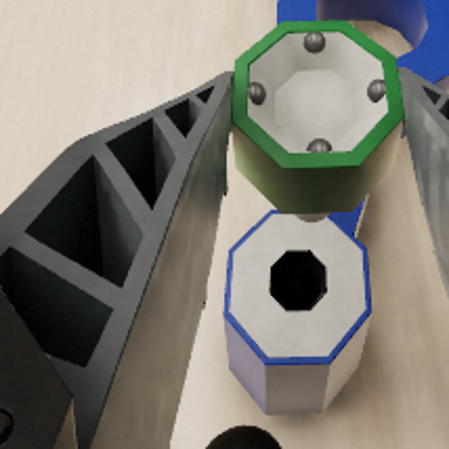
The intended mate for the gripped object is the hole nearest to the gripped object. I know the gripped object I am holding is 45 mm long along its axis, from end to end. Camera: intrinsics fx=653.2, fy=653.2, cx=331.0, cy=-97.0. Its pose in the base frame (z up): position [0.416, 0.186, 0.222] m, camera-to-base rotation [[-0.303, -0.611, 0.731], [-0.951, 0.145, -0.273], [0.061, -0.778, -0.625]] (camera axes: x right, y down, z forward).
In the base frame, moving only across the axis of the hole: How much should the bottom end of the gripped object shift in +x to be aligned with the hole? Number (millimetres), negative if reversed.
-3.0
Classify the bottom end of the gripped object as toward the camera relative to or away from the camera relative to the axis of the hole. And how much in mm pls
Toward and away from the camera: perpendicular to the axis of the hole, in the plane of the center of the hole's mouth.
3.8 mm away
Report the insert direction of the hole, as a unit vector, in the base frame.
[0.00, 0.00, -1.00]
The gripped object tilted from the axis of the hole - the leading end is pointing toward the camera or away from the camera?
Away
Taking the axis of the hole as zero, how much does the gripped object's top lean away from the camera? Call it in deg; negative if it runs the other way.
-2
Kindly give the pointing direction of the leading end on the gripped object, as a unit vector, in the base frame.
[0.03, -0.03, -1.00]
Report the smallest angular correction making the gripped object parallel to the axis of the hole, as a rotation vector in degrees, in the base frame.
[2, 2, 0]
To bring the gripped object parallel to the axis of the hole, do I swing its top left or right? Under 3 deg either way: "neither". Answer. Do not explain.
neither
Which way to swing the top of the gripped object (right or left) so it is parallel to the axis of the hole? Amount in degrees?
1 deg right
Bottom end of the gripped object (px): (311, 201)
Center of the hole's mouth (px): (298, 279)
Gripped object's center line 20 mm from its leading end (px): (313, 156)
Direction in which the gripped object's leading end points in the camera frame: [-0.04, 0.75, 0.66]
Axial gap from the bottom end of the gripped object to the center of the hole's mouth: 32.7 mm
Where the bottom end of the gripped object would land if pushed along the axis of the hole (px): (306, 264)
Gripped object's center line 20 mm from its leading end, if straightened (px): (315, 152)
